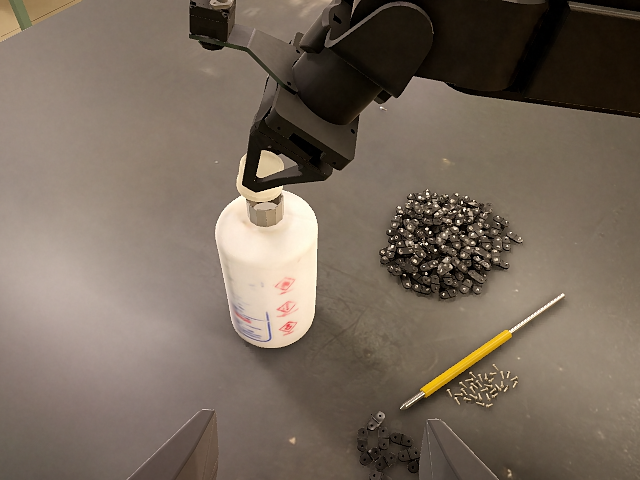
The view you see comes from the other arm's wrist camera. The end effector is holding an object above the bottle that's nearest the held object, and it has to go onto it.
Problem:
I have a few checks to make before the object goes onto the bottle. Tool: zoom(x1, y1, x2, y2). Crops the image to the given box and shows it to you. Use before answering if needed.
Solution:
zoom(210, 130, 310, 230)
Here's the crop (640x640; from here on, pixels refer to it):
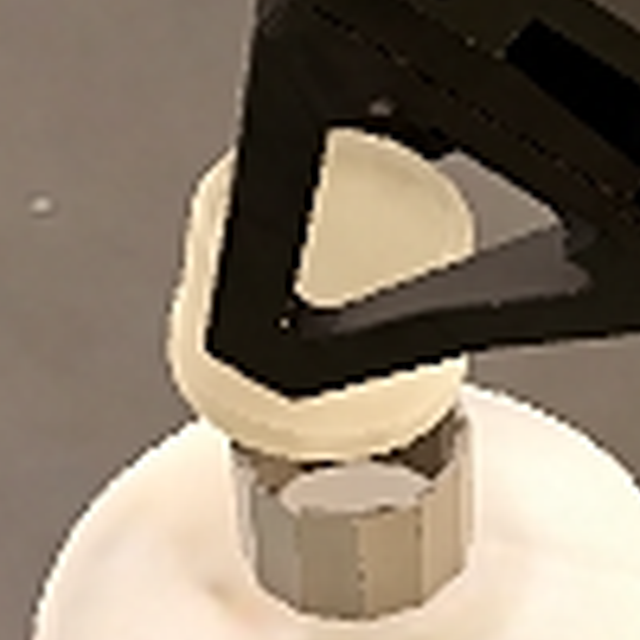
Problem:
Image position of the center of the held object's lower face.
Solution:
[318, 356]
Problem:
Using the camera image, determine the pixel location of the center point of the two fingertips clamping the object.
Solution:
[280, 265]
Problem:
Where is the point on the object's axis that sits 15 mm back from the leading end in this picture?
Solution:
[328, 277]
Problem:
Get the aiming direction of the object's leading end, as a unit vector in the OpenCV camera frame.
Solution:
[-0.18, 0.62, 0.77]
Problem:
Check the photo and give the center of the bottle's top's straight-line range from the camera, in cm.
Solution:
46.9 cm
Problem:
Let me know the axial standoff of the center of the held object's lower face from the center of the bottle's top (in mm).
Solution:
6.3
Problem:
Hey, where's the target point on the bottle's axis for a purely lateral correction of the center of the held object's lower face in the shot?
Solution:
[348, 399]
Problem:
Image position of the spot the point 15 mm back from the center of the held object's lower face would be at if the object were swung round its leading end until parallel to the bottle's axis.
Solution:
[311, 274]
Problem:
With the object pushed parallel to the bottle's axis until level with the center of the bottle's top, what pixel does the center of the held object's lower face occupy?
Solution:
[320, 389]
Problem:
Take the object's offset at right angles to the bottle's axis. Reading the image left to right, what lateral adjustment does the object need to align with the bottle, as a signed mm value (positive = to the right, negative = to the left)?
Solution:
+3.6 mm
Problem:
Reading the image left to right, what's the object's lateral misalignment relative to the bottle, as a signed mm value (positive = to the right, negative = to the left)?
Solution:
-3.6 mm
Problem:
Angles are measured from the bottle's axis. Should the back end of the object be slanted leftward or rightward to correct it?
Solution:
It should be slanted leftward.
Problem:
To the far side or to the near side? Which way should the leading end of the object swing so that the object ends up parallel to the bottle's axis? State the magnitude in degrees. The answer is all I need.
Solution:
2 deg to the near side
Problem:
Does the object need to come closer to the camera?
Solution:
Yes.
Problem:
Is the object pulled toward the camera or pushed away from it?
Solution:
pushed
